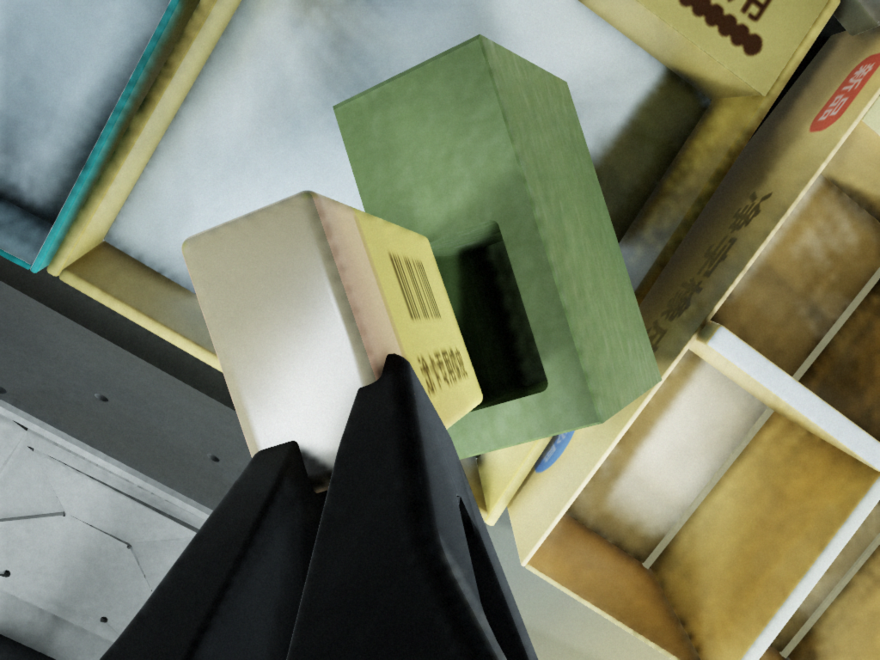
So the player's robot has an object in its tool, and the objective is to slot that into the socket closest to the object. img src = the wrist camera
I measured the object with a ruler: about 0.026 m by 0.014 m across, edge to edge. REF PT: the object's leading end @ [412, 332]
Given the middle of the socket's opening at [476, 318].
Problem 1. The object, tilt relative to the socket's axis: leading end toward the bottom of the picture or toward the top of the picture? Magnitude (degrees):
down, 0.9°

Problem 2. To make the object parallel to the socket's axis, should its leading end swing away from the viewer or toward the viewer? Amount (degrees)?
toward, 15.3°

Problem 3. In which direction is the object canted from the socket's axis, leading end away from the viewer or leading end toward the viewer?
away

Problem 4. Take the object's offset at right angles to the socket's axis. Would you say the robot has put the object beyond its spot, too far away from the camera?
Yes

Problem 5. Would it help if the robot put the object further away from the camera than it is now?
No

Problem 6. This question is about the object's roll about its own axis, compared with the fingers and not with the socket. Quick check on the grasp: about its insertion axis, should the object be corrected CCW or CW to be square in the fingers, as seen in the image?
CW

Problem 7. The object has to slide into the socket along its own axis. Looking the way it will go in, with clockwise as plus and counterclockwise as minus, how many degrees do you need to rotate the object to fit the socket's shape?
+1.9°

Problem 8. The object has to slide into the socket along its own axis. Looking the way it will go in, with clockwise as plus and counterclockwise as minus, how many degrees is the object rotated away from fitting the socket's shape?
-1.9°

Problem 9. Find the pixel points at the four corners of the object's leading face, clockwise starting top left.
[340, 266], [427, 233], [486, 401], [398, 431]

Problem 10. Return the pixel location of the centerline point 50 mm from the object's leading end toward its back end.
[295, 348]

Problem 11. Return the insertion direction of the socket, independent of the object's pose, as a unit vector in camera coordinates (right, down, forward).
[0.43, -0.09, 0.90]

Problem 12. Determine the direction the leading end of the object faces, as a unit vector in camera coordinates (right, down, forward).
[0.18, -0.03, 0.98]

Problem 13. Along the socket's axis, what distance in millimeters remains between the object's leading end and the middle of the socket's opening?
18.2 mm

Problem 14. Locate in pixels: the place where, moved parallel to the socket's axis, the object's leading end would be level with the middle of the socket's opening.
[462, 322]
